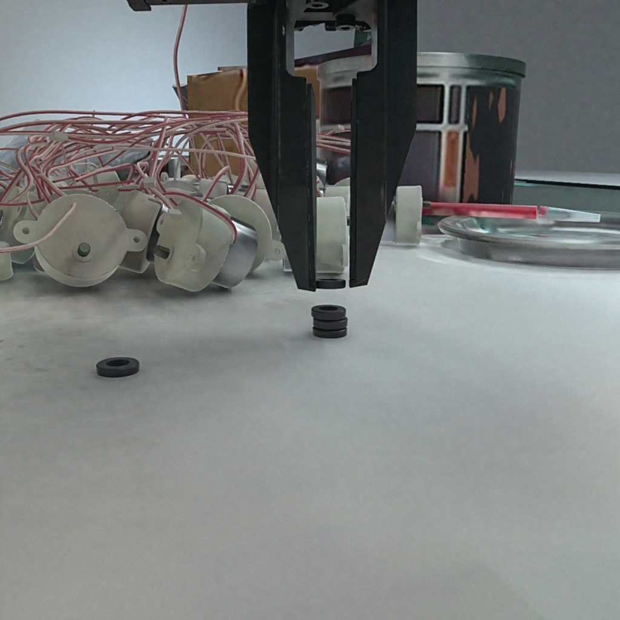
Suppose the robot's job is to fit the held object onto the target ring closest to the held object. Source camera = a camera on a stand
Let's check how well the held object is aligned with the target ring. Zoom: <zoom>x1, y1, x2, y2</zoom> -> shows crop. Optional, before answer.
<zoom>290, 240, 390, 340</zoom>
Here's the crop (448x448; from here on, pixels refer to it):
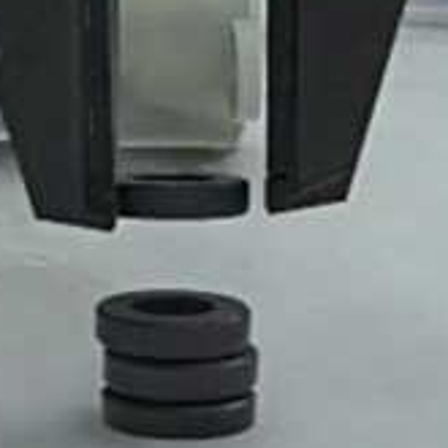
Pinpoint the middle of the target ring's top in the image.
(173, 305)
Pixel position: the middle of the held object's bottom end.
(171, 213)
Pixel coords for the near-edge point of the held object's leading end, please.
(171, 221)
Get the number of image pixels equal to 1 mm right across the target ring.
16.6
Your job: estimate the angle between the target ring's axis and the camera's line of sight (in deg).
77.1°
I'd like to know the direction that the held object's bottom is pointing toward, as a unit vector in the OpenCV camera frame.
[-0.01, 0.99, 0.13]
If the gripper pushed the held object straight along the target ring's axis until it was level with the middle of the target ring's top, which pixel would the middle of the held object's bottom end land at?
(170, 296)
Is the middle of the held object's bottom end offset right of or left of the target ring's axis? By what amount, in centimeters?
left, 0.02 cm
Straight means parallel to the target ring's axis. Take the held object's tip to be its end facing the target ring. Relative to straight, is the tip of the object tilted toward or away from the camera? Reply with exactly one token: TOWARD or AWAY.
TOWARD
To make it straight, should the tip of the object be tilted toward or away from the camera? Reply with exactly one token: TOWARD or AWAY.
AWAY
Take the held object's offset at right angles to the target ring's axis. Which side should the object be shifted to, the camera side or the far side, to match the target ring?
The camera side, 2.5 mm.
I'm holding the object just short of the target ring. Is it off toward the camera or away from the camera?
It's off away from the camera.
